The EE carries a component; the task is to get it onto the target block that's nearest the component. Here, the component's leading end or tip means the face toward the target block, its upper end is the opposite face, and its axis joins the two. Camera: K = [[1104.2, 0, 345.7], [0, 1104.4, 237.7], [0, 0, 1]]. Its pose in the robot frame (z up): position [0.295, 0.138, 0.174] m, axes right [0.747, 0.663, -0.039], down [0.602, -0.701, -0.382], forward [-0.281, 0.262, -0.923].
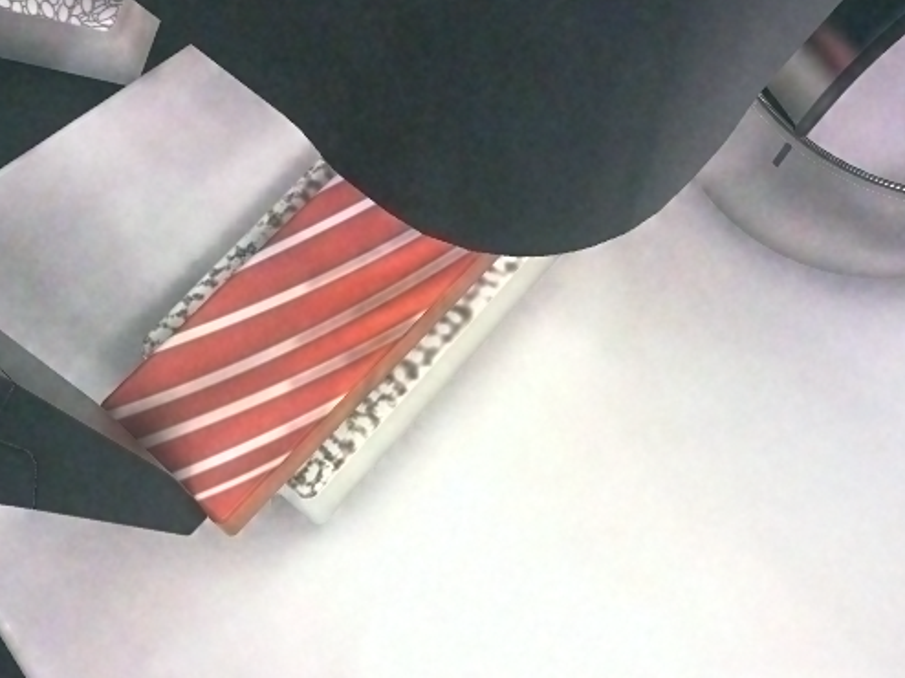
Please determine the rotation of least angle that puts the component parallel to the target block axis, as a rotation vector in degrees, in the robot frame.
[0, 2, 0]
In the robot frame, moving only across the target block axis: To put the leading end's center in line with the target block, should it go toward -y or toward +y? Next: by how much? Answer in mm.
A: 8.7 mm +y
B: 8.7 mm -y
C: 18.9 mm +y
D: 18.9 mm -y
A
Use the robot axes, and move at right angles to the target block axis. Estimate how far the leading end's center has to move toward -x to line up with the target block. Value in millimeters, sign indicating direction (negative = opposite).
2.8
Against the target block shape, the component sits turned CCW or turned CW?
CW
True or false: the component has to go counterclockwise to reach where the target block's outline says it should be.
True.
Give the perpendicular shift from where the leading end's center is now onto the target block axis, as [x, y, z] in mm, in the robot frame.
[-2.8, 8.7, 0.0]
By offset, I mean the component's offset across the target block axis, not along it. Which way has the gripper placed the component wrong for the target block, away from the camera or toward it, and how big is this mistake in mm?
Toward the camera, 8.1 mm.
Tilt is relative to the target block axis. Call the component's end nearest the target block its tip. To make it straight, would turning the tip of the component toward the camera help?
No
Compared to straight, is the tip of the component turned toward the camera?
Yes
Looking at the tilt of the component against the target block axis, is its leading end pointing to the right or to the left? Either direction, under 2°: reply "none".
none
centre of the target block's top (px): (373, 256)
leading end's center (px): (350, 301)
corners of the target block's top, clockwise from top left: (427, 42), (606, 171), (310, 510), (129, 346)
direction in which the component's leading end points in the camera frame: [0.06, 0.41, 0.91]
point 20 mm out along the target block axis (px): (371, 204)
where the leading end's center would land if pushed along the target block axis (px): (350, 307)
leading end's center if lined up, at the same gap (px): (373, 250)
